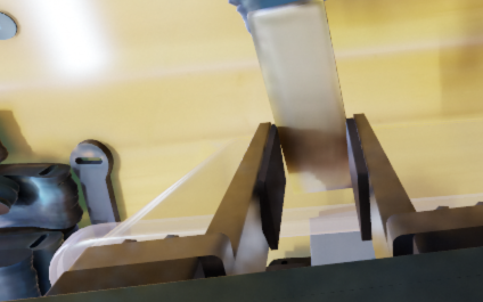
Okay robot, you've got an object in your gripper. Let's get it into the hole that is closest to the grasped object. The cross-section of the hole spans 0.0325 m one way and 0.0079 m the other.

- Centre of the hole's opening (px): x=349, y=268
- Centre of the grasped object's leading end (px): x=326, y=189
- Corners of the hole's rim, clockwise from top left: x=323, y=266, x=375, y=257, x=377, y=270, x=324, y=279
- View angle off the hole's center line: 22.7°
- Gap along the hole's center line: 92.8 mm
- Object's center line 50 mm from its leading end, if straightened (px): x=297, y=109
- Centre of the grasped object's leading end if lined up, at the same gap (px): x=317, y=185
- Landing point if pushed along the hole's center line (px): x=356, y=271

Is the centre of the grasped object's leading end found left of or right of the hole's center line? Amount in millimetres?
Right, 3.2 mm

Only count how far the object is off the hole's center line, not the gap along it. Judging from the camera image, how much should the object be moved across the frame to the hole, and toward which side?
3.2 mm toward the left

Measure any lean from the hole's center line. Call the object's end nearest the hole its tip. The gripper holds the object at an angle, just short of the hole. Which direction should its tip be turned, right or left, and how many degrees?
Right, 4.6 degrees

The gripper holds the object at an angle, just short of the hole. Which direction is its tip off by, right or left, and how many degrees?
Left, 4.6 degrees

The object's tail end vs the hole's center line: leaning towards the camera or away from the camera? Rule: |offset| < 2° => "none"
Away

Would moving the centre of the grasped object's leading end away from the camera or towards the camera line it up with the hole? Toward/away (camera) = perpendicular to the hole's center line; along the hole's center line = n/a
Away

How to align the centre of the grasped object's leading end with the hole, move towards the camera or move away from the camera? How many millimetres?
Away, 3.4 mm
